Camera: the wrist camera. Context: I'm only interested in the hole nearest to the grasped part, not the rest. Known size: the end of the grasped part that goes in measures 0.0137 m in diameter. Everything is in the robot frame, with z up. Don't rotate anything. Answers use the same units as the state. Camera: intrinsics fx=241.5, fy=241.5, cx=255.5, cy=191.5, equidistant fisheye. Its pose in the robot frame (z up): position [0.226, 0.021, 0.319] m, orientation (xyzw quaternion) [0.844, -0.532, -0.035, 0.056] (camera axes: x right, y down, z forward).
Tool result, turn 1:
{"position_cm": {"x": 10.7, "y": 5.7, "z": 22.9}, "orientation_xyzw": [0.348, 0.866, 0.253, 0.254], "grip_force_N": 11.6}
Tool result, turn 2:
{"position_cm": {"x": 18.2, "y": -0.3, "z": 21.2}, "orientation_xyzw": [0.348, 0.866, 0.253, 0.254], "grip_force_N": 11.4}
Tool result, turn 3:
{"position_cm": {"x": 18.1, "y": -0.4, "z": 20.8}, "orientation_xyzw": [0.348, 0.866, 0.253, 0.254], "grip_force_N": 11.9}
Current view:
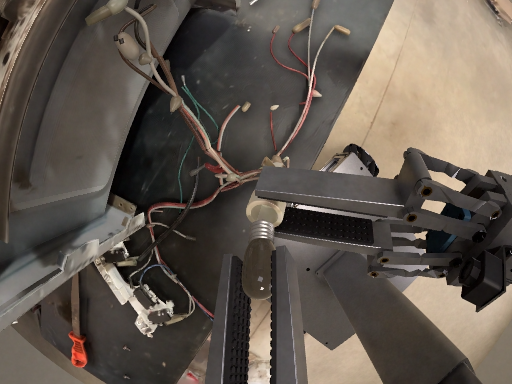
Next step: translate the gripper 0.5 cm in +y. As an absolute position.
{"x": 18.1, "y": 0.1, "z": 20.8}
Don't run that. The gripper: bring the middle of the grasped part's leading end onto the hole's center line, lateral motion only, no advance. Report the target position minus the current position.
{"x": 0.2, "y": 0.0, "z": 0.1}
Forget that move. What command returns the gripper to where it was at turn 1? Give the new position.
{"x": 10.7, "y": 5.7, "z": 22.9}
